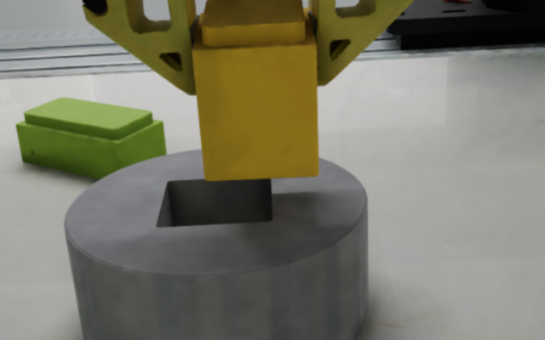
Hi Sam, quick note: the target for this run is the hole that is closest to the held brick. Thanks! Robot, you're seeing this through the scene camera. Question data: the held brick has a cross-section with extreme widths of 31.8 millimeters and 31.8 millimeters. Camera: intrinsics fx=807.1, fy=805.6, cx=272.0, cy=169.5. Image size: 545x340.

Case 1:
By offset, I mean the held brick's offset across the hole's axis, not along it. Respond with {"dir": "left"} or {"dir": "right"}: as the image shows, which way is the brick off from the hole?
{"dir": "right"}
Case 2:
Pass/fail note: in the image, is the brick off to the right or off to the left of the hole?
Off to the right
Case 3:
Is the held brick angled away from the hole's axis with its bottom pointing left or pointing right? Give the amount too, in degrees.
0 deg
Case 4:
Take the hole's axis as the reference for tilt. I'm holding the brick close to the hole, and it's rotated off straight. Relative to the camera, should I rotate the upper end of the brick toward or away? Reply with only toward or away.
away
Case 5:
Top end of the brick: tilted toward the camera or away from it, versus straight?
Toward
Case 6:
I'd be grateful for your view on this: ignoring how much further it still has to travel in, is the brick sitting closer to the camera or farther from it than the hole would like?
closer
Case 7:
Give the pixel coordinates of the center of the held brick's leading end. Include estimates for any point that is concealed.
[261, 152]
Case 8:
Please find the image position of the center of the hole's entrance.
[216, 199]
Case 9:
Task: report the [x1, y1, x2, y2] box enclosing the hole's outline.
[155, 175, 272, 227]
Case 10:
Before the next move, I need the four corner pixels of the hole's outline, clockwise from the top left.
[167, 181], [270, 175], [272, 221], [155, 227]
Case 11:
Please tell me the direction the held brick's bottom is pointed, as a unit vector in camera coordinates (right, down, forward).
[0.05, 0.88, 0.48]
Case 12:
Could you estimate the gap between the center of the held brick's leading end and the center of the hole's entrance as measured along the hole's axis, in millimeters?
15.3
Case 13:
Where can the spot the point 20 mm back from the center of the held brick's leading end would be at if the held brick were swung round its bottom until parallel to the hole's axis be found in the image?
[257, 87]
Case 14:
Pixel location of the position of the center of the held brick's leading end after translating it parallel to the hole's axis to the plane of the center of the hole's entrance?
[264, 200]
